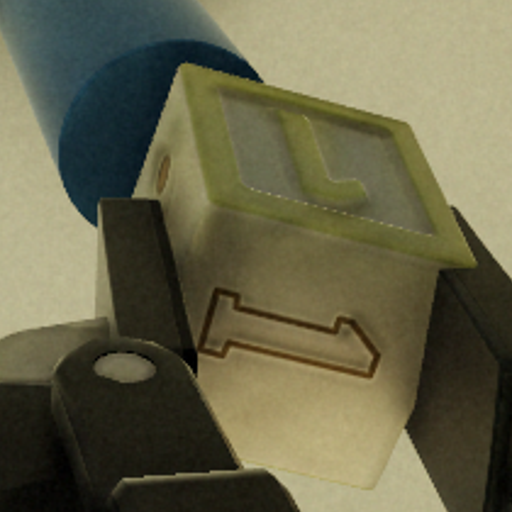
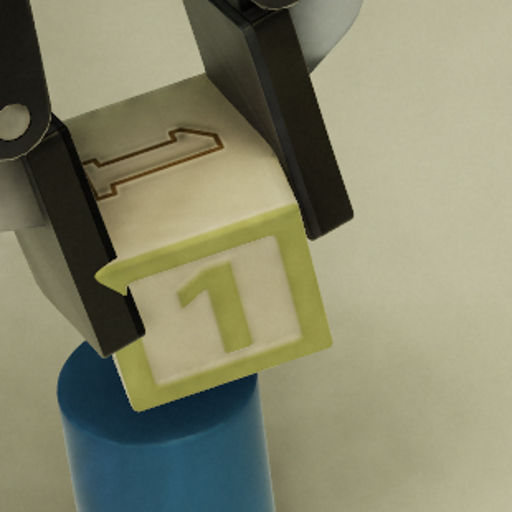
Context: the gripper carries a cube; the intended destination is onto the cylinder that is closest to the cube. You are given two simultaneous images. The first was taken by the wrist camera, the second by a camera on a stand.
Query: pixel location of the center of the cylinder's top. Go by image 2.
(156, 377)
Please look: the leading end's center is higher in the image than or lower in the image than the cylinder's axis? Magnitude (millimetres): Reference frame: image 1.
lower, 2.4 mm
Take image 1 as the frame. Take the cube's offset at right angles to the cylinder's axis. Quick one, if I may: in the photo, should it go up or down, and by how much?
Up, 2.4 mm
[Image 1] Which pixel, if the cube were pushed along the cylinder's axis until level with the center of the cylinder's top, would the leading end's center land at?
(230, 160)
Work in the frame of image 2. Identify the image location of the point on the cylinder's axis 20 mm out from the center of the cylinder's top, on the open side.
(139, 269)
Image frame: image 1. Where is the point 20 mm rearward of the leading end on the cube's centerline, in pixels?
(282, 293)
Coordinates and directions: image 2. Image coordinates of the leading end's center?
(205, 308)
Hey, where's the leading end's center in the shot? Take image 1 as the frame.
(254, 197)
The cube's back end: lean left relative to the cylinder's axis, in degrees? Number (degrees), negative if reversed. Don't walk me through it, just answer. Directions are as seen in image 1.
8.4
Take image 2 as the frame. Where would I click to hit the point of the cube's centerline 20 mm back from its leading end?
(177, 213)
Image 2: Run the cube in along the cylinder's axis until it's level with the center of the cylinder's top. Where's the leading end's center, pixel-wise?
(212, 363)
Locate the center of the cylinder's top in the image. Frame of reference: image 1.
(170, 147)
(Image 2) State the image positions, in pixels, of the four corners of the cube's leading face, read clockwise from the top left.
(79, 270), (271, 202), (336, 348), (136, 419)
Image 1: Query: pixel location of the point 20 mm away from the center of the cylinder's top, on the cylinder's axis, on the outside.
(214, 222)
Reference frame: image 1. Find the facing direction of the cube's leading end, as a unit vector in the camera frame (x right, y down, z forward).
[-0.02, -0.41, 0.91]
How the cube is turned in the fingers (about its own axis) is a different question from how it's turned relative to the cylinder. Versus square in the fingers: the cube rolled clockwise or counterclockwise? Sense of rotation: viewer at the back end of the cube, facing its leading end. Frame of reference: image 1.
clockwise
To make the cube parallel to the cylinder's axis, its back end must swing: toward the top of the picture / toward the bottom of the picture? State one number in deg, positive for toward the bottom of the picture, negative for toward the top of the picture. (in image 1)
-4.1
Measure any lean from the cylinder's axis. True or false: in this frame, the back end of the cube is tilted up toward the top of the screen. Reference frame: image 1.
False
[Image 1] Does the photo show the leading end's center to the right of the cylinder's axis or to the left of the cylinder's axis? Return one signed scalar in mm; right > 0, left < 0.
7.9
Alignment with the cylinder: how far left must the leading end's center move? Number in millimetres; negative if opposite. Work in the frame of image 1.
7.9
